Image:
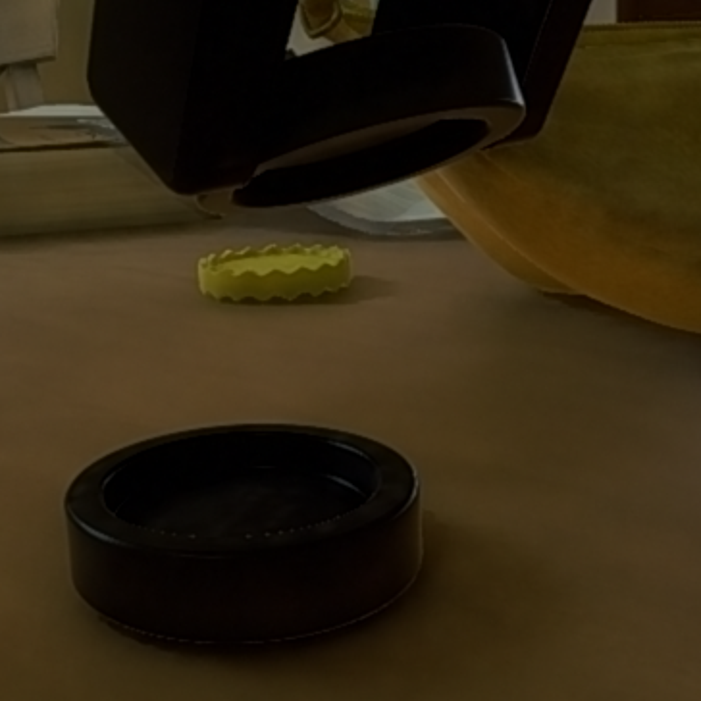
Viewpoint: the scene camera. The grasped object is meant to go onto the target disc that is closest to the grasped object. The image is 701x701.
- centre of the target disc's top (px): (239, 477)
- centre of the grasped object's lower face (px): (358, 167)
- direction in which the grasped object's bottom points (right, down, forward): [0.24, 0.96, -0.15]
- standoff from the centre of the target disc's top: 26 mm
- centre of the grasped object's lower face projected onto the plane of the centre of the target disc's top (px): (372, 432)

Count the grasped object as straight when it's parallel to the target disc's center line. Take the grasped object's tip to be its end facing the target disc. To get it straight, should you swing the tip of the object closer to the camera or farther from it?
farther

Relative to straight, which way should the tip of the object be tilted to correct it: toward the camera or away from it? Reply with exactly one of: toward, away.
away

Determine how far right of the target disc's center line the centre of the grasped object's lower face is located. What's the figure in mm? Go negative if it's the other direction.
13

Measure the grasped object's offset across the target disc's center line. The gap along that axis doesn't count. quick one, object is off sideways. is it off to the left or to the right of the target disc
to the right

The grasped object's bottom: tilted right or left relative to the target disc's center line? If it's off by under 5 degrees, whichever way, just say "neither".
right

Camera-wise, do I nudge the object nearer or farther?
nearer
